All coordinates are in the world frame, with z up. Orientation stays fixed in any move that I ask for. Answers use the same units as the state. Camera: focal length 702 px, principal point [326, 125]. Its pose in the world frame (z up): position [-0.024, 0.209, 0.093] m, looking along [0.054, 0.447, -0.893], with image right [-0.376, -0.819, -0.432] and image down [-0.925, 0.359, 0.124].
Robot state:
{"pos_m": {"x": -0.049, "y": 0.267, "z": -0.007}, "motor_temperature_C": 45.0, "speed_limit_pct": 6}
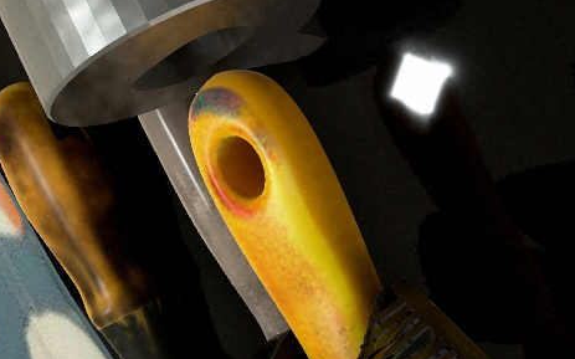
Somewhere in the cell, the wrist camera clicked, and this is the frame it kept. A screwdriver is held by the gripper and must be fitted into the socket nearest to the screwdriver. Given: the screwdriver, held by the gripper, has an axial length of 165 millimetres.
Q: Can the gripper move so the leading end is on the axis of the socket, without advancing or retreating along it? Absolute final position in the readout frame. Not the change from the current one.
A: {"x": -0.049, "y": 0.268, "z": -0.003}
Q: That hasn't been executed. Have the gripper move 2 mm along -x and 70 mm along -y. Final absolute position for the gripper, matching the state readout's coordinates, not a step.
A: {"x": -0.051, "y": 0.197, "z": -0.007}
